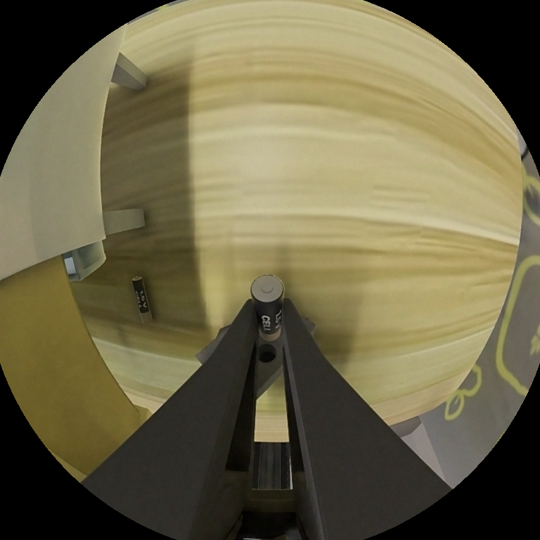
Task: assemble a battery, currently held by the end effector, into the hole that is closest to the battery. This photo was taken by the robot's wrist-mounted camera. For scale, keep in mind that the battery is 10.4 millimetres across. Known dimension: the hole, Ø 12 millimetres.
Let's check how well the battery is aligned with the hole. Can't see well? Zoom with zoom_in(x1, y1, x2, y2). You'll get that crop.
zoom_in(220, 280, 330, 390)
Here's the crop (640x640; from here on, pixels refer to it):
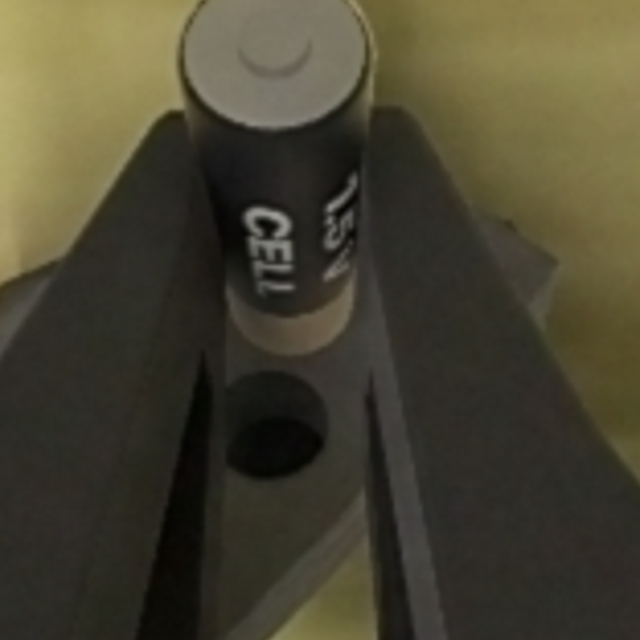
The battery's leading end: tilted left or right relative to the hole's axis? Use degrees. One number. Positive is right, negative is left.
-1
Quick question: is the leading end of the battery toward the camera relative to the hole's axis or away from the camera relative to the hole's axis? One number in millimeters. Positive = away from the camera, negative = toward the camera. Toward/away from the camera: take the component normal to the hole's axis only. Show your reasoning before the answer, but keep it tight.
Leading end at (291, 299), hole at (268, 424)
Gap along the axis ≈ 20.2 mm
Pushed straight in, it lands at (303, 390)
Its miss has a component of 28.2 px away from the camera
Scale that way ≈ 9.06 px/mm
Offset = 28.2 / 9.06 = 3.1 mm
Answer: 3.1
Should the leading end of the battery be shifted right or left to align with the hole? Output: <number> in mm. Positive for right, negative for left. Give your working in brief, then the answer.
Leading end at (291, 299), hole at (268, 424)
Gap along the axis ≈ 20.2 mm
Pushed straight in, it lands at (303, 390)
Its miss has a component of 40.6 px right
Scale that way ≈ 10.12 px/mm
Offset = 40.6 / 10.12 = 4.0 mm
Answer: -4.0
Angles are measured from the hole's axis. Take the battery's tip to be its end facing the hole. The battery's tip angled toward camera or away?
away
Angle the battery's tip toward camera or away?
toward
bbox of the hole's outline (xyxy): [207, 370, 328, 480]
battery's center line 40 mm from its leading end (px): (276, 78)
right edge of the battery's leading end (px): (351, 288)
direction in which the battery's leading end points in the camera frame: [0.02, 0.58, 0.82]
